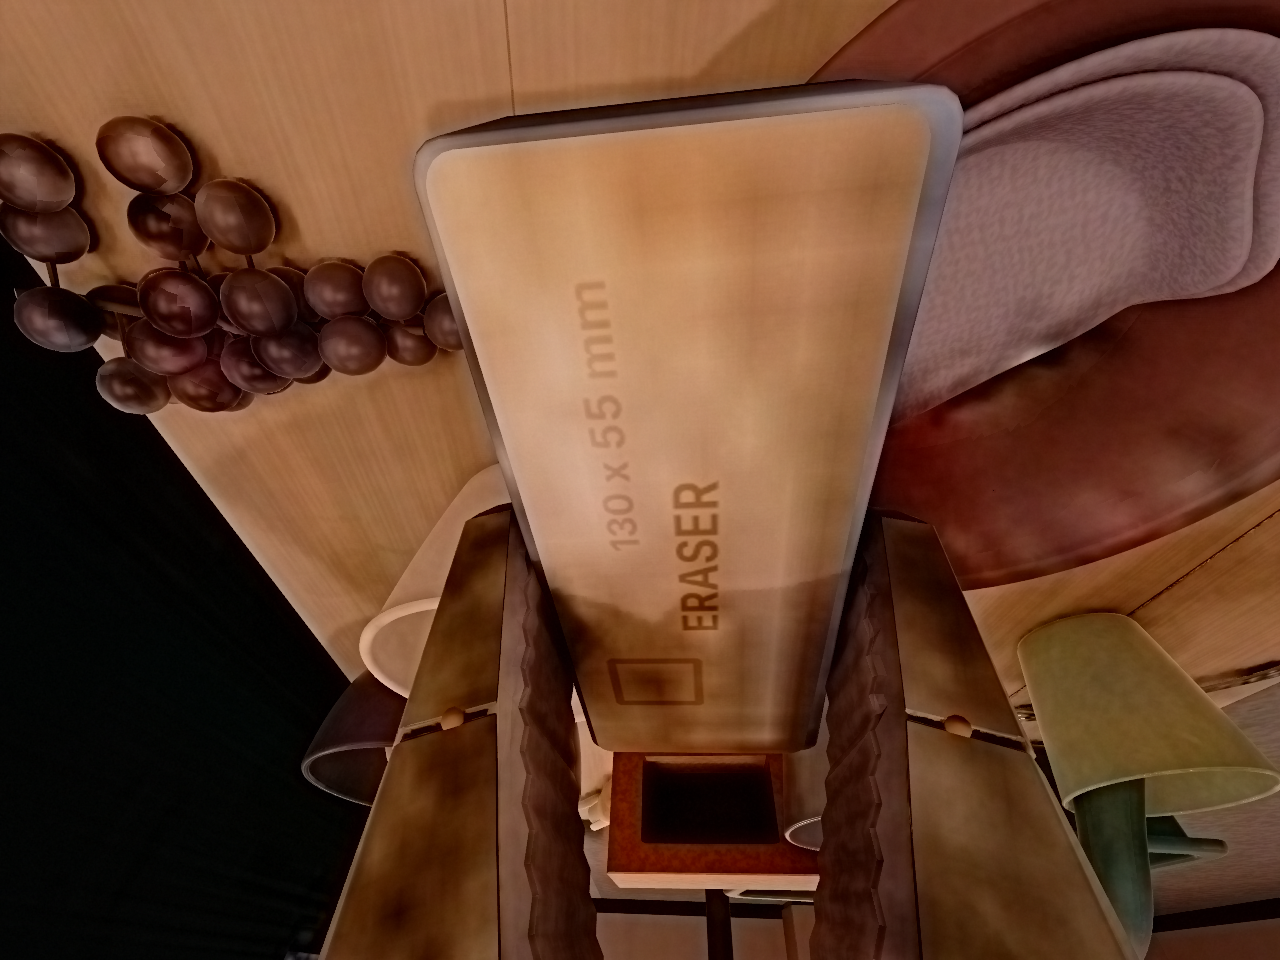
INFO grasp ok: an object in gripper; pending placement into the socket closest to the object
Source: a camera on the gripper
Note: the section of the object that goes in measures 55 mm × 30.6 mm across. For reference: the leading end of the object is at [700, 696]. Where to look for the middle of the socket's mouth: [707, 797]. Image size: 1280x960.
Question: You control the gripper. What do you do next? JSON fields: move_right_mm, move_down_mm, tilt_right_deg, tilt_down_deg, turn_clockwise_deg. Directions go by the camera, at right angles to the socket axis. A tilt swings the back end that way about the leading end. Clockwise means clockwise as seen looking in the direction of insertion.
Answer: {"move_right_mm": 0.4, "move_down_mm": -5.9, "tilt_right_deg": -1, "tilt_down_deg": 8, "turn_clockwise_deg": -1}

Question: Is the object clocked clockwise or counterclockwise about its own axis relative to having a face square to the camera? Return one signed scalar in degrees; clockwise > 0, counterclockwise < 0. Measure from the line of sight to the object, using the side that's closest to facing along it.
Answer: 0

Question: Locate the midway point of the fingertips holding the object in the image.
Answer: [692, 527]

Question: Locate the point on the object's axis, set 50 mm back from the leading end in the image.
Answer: [695, 569]

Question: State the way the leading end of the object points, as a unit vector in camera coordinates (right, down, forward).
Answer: [0.09, 0.79, 0.61]

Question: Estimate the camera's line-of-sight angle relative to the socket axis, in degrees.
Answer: 13°

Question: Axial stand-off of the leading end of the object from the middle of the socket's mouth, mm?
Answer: Can't tell exactly when looking along the axis: about 111 to 140 mm. A look from the side would help.

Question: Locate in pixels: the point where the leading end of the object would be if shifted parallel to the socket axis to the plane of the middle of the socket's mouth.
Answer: [707, 812]
